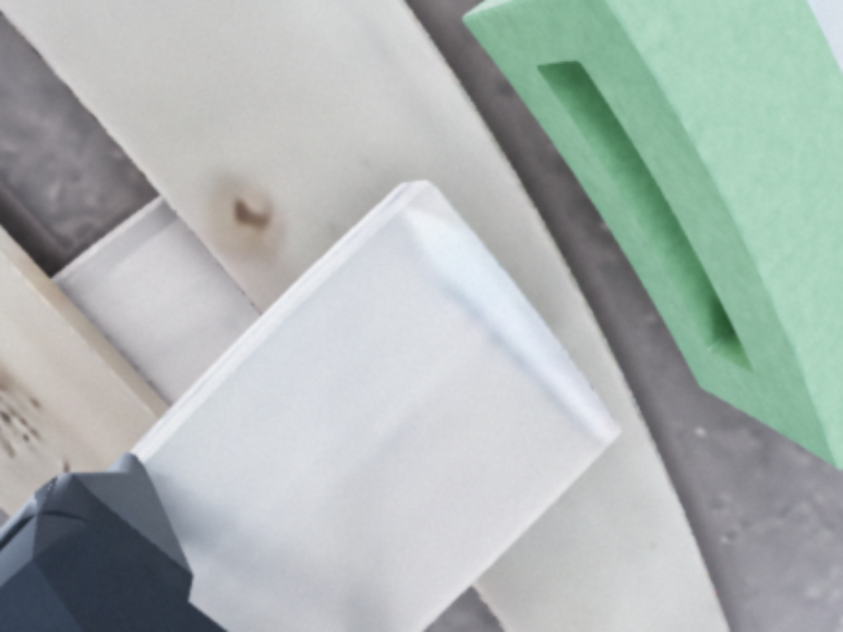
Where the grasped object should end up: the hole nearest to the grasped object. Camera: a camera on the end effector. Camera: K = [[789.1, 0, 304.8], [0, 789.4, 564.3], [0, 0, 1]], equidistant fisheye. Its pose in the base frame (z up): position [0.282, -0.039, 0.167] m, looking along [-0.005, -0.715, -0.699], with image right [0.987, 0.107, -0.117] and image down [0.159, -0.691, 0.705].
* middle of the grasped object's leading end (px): (525, 308)
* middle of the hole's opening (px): (658, 223)
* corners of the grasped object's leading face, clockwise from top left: (408, 179), (435, 175), (625, 431), (591, 417)
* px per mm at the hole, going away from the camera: 1.8
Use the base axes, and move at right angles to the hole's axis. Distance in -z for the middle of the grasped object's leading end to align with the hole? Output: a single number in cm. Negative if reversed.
-1.61
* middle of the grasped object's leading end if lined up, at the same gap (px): (552, 313)
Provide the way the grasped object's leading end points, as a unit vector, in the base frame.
[0.58, 0.64, -0.51]
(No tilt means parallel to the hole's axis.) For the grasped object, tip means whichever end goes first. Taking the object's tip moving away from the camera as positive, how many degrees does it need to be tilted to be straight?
-6°
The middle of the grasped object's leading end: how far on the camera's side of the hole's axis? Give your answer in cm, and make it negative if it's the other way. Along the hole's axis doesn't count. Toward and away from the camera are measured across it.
-1.73
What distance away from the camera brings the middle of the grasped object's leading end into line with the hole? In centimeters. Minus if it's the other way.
-1.73
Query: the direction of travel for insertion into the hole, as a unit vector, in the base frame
[0.63, 0.67, -0.39]
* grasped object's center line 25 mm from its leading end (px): (451, 383)
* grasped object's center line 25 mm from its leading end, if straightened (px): (444, 378)
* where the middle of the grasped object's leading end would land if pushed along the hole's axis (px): (623, 225)
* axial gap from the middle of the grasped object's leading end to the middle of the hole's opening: 3.20 cm
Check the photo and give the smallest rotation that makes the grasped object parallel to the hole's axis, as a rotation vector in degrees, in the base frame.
[5, -5, -1]
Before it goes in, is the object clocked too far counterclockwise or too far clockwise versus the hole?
counterclockwise
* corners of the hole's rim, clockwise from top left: (534, 65), (578, 59), (755, 374), (709, 351)
